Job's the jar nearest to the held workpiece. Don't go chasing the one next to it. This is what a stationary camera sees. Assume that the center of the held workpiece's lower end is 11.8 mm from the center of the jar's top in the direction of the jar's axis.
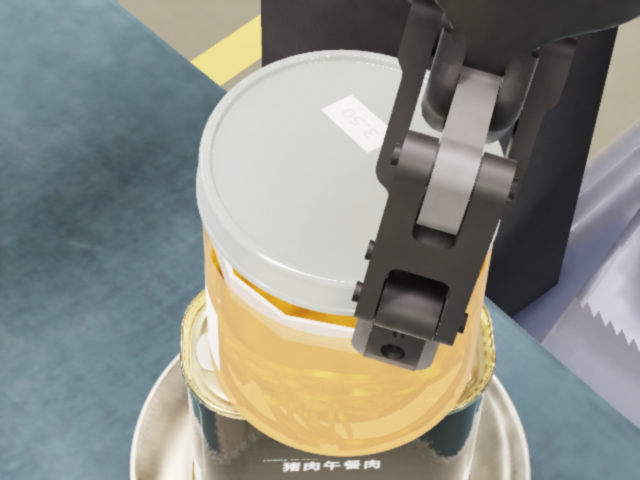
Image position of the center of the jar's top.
x=348, y=217
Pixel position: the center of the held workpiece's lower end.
x=349, y=190
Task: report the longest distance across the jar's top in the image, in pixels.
270 px
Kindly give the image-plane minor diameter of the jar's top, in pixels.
215 px
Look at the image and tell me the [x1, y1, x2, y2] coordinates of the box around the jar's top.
[214, 114, 483, 330]
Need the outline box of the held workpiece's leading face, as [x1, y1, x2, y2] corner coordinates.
[196, 78, 501, 315]
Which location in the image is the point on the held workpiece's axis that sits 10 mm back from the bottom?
x=352, y=167
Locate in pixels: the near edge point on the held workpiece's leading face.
x=342, y=316
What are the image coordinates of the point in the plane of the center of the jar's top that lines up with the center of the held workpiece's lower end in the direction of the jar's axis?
x=347, y=216
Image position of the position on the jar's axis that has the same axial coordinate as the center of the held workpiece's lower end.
x=349, y=191
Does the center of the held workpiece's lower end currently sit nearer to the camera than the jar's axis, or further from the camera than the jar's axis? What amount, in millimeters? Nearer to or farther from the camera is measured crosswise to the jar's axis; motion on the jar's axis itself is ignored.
Further, 0.3 mm
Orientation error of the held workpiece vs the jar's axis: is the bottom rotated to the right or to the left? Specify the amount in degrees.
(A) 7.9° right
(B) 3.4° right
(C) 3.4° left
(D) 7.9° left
C
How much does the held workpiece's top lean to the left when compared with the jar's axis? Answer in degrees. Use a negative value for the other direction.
-3.4
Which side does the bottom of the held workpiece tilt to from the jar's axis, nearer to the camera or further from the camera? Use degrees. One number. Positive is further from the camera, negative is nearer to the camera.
-1.6
